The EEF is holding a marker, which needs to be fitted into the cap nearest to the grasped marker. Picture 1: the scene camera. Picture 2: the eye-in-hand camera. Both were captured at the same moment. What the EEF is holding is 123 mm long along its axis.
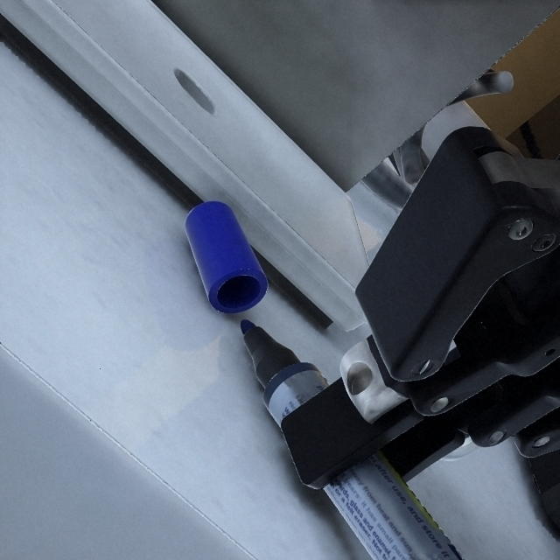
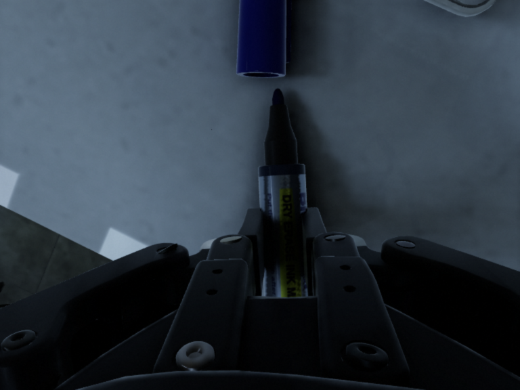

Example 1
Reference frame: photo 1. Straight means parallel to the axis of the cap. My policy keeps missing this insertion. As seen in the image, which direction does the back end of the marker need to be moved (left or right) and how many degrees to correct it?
Left, 11 degrees

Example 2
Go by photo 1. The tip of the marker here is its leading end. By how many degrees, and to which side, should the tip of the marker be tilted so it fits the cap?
11° to the right

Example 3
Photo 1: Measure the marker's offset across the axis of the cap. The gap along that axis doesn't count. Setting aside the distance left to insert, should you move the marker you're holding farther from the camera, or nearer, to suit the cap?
Nearer

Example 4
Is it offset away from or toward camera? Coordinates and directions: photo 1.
Away

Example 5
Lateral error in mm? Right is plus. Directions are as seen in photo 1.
-2.3 mm
